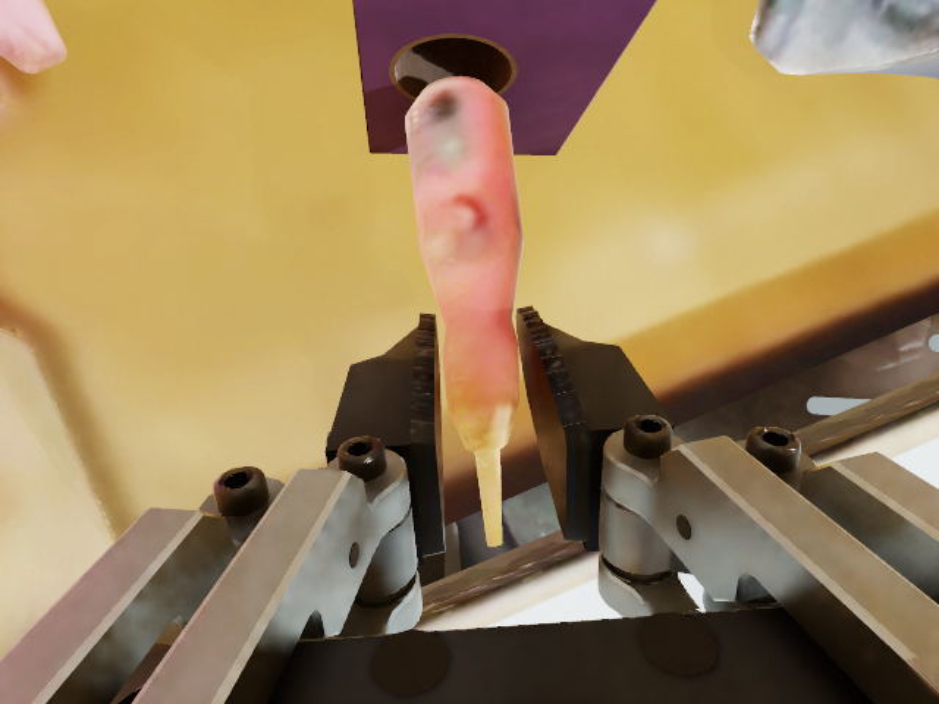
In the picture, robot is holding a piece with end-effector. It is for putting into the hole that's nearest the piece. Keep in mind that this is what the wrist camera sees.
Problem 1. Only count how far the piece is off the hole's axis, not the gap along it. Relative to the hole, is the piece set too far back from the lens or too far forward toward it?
Too far back from the lens, 3.3 mm.

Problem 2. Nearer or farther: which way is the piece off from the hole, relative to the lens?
Farther

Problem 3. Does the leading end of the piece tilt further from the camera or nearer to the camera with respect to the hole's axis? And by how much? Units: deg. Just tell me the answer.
Further, 1 degree

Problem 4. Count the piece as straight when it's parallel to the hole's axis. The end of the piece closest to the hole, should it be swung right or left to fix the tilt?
It should be swung right.

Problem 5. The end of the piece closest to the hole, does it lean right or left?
It leans left.

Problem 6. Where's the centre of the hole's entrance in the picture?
[454, 74]

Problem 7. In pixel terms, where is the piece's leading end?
[454, 96]

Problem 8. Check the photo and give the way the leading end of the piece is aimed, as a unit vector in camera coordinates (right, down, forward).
[-0.10, -0.99, 0.09]

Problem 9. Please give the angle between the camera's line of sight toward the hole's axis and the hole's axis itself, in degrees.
61 degrees

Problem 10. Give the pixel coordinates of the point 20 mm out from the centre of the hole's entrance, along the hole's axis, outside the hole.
[457, 170]

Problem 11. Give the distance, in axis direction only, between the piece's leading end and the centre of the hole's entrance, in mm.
2.9 mm

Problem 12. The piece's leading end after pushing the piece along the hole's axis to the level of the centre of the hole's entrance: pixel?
[454, 82]
